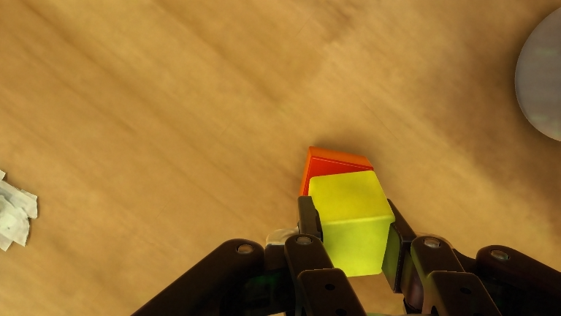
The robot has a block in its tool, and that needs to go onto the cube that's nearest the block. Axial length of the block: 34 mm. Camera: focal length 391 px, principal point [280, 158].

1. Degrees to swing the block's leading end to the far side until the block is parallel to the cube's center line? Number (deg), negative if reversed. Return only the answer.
+16
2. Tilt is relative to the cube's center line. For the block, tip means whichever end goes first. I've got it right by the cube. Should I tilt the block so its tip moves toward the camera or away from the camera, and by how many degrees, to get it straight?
Tip away from the camera, 16°
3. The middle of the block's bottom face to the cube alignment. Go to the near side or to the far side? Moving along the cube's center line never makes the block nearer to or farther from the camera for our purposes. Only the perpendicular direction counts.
far side
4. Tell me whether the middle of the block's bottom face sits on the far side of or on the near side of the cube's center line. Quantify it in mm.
4 mm to the near side
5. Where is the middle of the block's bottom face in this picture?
[338, 199]
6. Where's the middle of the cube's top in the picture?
[336, 192]
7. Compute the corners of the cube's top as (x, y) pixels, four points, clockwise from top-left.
[310, 155], [374, 167], [360, 227], [298, 215]
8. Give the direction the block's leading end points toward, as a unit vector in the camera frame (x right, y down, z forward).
[-0.01, -0.47, 0.88]
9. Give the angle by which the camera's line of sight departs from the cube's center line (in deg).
18
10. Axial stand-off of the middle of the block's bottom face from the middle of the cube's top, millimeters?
22 mm
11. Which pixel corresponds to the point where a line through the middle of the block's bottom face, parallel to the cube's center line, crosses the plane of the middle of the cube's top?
[333, 185]
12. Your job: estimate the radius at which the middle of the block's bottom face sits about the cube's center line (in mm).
4
